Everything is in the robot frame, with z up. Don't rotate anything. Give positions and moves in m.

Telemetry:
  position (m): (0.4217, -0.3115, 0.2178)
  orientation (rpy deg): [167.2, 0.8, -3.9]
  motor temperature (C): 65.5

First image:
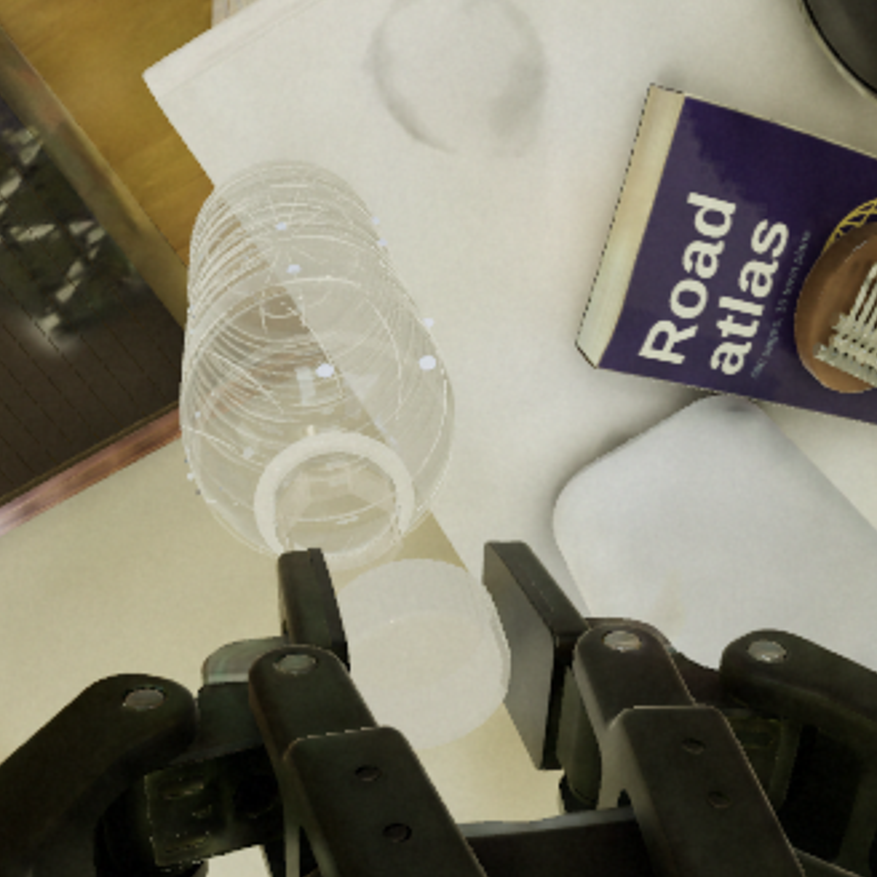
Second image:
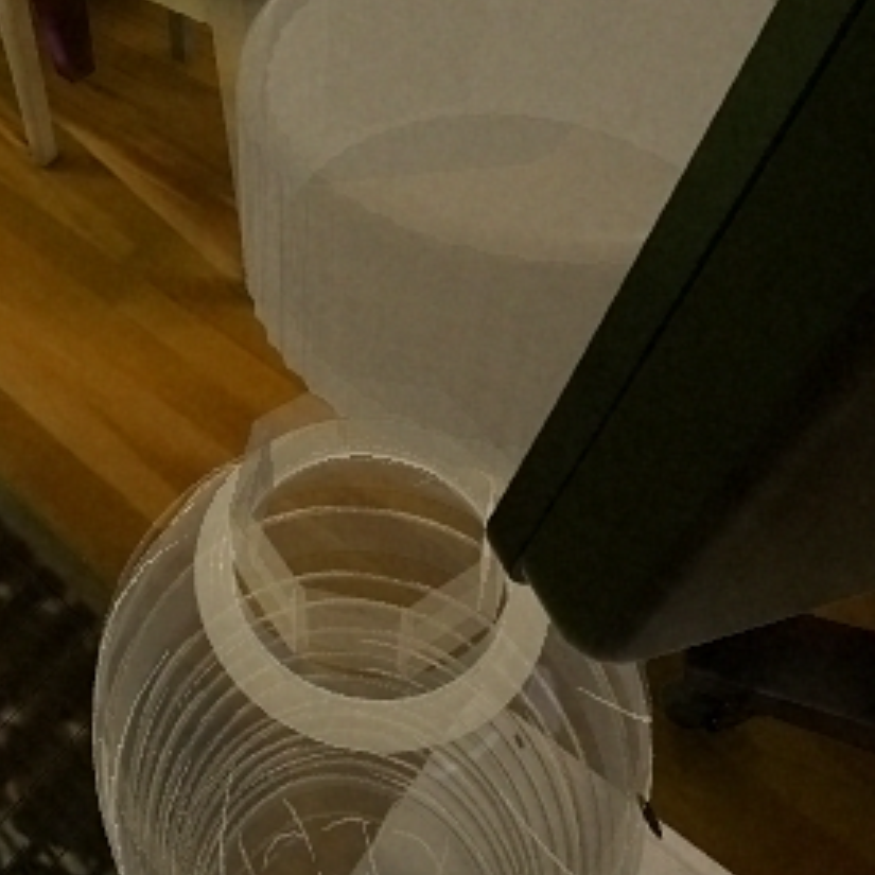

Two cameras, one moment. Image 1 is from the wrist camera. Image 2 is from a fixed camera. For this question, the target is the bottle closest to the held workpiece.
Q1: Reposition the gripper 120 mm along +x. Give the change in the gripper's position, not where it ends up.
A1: (0.1200, 0.0000, 0.0000)
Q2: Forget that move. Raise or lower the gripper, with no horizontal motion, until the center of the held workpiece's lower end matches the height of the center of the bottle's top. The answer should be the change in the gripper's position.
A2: (0.0000, 0.0000, -0.0325)
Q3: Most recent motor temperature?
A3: 65.5 C
